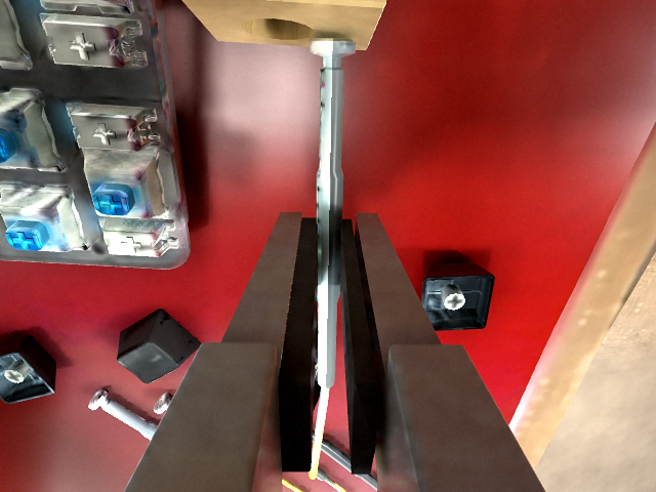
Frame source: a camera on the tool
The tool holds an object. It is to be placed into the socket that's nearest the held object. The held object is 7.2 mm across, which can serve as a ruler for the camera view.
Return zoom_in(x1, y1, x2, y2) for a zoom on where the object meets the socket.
zoom_in(200, 0, 470, 270)
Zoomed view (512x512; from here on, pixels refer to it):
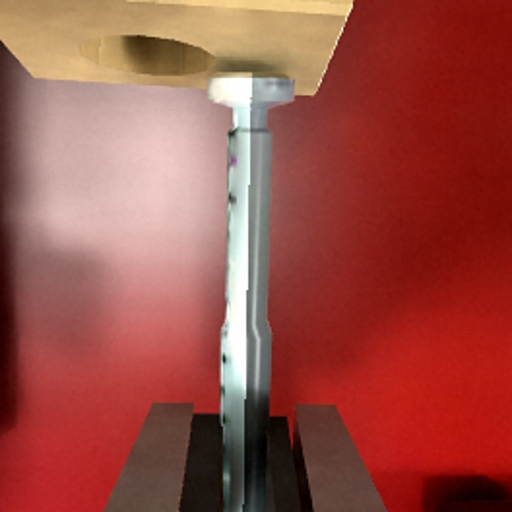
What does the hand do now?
Swing the object's tail end 2° left and 12° towards the camera, pivoting on its leading end. Move the object 8 mm left. Then push it straight in.
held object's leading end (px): [251, 73]
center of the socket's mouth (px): [147, 56]
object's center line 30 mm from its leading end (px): [239, 421]
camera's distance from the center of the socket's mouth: 7.5 cm
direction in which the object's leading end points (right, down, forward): [0.03, -0.91, -0.40]
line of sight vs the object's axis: 88°
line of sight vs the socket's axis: 75°
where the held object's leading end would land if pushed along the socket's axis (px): [251, 64]
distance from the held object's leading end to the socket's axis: 8 mm
